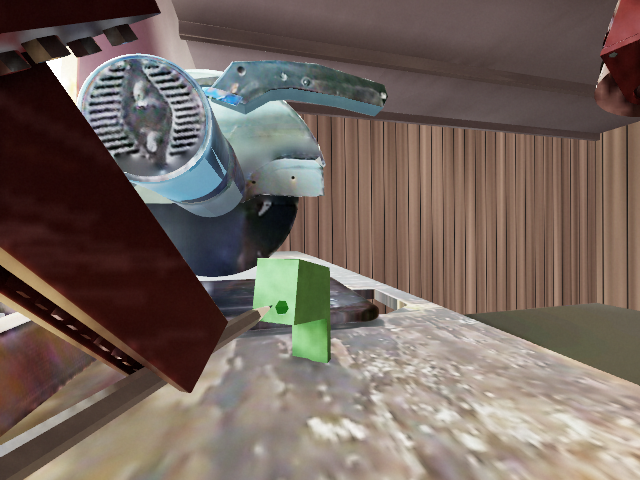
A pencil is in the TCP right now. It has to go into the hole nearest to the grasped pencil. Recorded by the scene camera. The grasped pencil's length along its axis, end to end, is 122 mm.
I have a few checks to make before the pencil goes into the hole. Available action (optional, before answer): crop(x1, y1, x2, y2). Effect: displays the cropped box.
crop(210, 260, 310, 360)
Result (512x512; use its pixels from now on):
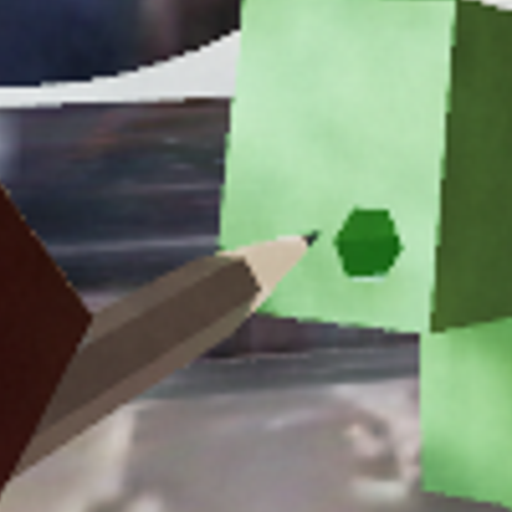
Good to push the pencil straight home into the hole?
No. Swing the pencil's back end 15° toward the top of the picture, pivoting on its leading end. Shift the pencil 1.4 mm toward the bottom of the picture and 2.2 mm toward the viewer. Then slide it straight in.
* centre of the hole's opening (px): x=367, y=244
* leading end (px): x=317, y=233
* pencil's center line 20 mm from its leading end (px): x=205, y=300
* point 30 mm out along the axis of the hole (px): x=188, y=258
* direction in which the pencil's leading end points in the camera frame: [0.31, -0.06, 0.95]
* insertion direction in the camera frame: [0.37, 0.19, 0.91]
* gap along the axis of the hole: 6.0 mm
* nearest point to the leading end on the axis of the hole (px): x=337, y=246
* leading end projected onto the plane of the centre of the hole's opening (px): x=348, y=231
